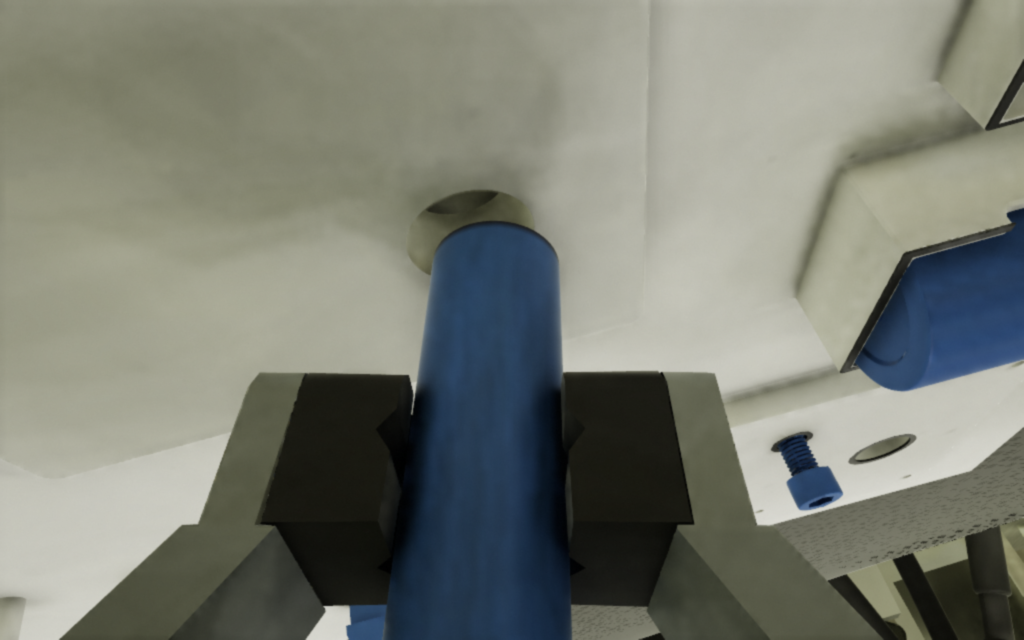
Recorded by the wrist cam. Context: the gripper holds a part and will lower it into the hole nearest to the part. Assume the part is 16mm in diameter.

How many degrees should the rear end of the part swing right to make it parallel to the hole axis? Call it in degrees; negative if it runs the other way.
13
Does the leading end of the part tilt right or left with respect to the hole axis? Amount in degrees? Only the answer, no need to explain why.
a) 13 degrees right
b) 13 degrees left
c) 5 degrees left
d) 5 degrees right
a
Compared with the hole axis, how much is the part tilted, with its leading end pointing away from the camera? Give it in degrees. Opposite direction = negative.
6
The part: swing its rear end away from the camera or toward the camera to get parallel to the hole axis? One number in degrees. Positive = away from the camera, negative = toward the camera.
6
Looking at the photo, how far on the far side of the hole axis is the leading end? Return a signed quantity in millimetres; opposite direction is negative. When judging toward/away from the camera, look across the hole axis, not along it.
0
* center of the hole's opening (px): (471, 239)
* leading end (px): (496, 264)
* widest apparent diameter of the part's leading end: 126 px
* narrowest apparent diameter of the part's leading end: 87 px
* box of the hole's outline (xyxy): [407, 191, 534, 280]
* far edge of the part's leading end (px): (504, 305)
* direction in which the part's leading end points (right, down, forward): [0.02, -0.78, 0.63]
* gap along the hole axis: 5 mm
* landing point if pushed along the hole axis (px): (488, 236)
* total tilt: 14 degrees
